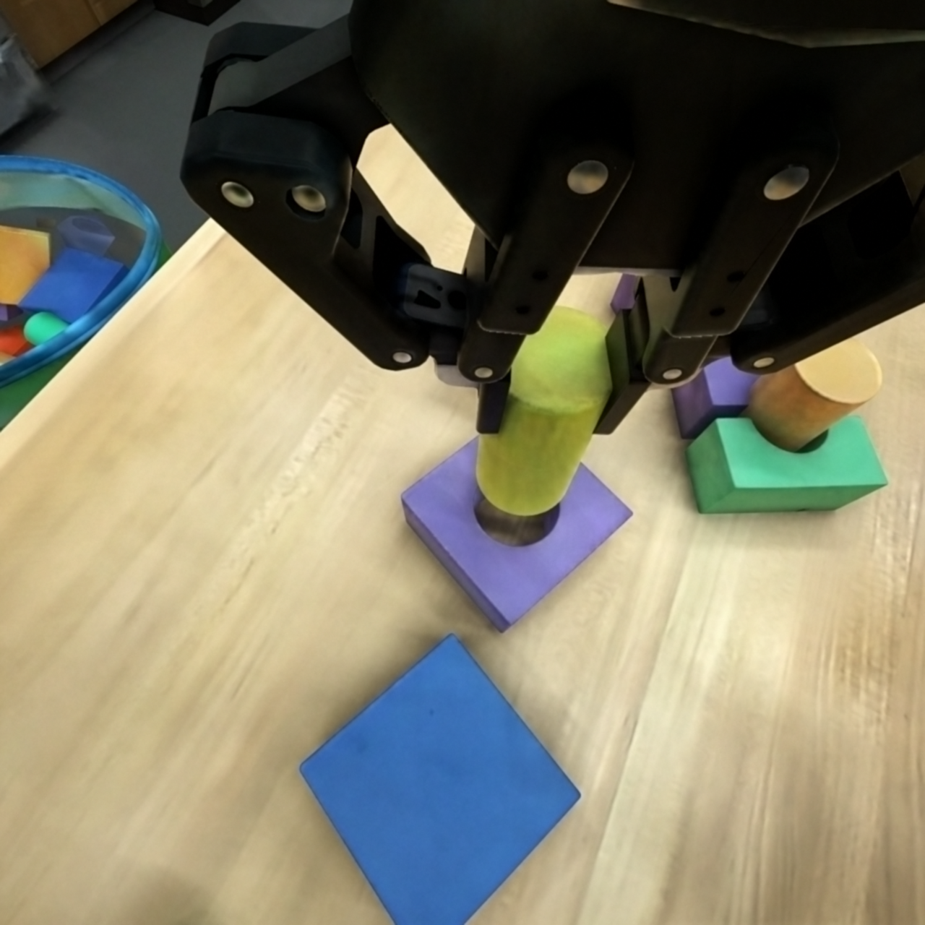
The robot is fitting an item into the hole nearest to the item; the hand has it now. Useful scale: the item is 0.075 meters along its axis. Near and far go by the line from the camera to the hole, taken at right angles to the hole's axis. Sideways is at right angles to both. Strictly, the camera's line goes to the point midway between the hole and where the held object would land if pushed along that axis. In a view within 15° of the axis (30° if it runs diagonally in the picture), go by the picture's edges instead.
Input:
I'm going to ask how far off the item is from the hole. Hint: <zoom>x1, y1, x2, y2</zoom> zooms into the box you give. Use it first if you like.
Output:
<zoom>340, 280, 680, 620</zoom>
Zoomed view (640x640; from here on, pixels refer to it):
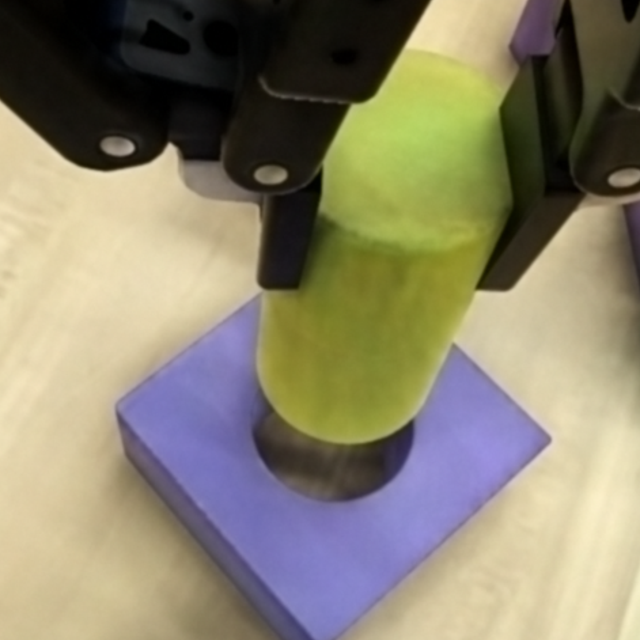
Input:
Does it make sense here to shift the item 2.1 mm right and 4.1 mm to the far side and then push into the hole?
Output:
No. That move goes the wrong way. Swing the item's back end 3 degrees to the near side, pivoting on its leading end. Shift the item 2.1 mm right and 4.1 mm to the near side. Then slide it straight in.
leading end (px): [343, 363]
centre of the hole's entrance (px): [332, 422]
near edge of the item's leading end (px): [316, 439]
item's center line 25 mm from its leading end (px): [359, 306]
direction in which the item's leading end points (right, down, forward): [-0.02, 0.46, 0.89]
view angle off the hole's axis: 21 degrees
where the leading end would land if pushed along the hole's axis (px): [329, 404]
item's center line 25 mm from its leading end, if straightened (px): [361, 312]
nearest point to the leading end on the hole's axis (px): [347, 382]
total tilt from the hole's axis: 3 degrees
